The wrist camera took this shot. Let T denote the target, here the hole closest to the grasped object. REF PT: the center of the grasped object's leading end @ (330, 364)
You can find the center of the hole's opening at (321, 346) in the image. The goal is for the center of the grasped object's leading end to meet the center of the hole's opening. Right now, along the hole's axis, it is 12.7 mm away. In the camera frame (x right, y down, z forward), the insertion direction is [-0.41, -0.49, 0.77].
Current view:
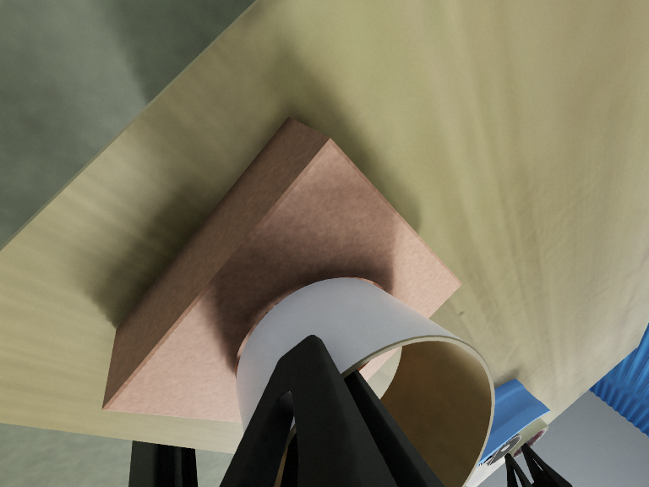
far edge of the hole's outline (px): (341, 384)
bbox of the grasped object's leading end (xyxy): [236, 277, 404, 445]
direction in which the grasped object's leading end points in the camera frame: [-0.39, -0.22, 0.89]
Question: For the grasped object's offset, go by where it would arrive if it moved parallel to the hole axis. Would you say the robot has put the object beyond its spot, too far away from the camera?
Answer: No
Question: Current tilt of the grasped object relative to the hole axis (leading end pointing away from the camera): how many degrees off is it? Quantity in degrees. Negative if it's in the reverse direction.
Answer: 17
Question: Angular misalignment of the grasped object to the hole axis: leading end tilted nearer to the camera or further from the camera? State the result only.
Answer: further
